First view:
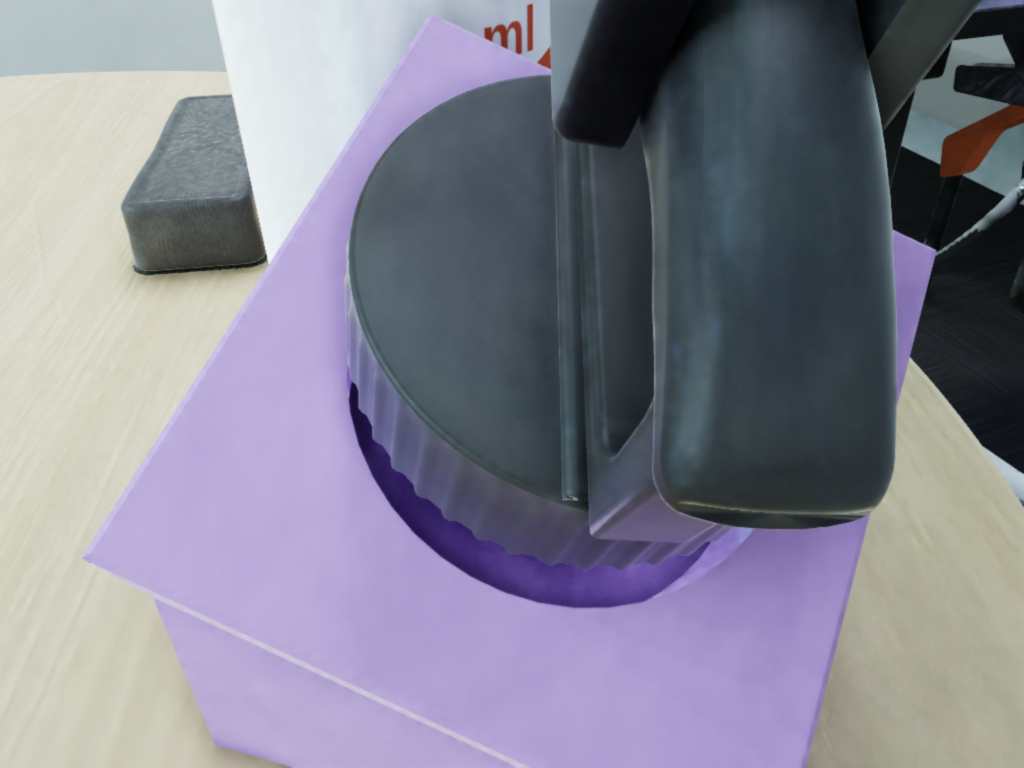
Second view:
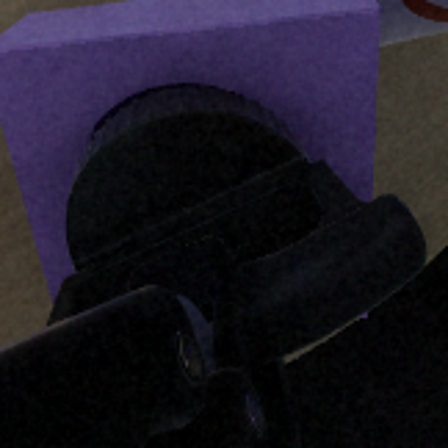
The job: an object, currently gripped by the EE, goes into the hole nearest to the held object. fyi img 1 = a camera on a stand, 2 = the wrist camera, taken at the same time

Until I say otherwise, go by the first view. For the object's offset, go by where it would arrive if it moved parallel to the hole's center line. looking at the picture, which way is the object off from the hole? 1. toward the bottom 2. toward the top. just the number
2

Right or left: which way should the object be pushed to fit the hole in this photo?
It should be pushed to the right.

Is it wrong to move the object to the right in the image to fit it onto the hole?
No

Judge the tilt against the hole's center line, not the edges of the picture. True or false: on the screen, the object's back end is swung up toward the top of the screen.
True

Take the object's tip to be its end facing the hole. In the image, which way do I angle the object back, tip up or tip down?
Tip up

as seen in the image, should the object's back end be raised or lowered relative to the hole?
it should be lowered.
